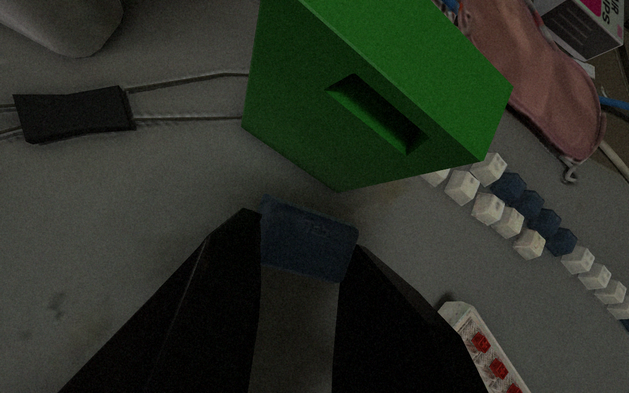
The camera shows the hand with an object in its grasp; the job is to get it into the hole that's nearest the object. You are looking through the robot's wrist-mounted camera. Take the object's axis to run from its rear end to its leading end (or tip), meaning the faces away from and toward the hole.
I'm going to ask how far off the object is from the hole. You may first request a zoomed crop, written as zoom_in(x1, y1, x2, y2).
zoom_in(200, 0, 530, 330)
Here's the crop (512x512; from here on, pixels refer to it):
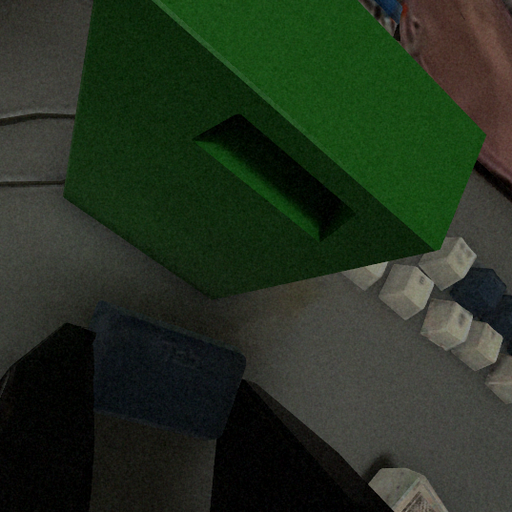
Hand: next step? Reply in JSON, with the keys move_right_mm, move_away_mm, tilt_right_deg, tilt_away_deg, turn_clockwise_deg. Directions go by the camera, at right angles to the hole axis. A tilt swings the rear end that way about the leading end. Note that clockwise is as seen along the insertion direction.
{"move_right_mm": 1.9, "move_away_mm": -6.3, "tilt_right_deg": -10, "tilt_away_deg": -13, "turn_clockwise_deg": 0}
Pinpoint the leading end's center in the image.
(181, 328)
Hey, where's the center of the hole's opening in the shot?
(277, 181)
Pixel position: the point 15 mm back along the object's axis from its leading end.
(151, 414)
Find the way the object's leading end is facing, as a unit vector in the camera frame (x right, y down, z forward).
[0.33, -0.94, 0.02]
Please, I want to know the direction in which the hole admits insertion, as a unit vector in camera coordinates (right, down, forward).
[0.49, -0.84, 0.24]
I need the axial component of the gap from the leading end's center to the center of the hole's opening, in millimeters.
28.7 mm
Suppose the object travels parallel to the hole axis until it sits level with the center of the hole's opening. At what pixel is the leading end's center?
(257, 194)
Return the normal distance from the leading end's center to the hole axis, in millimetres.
6.6 mm
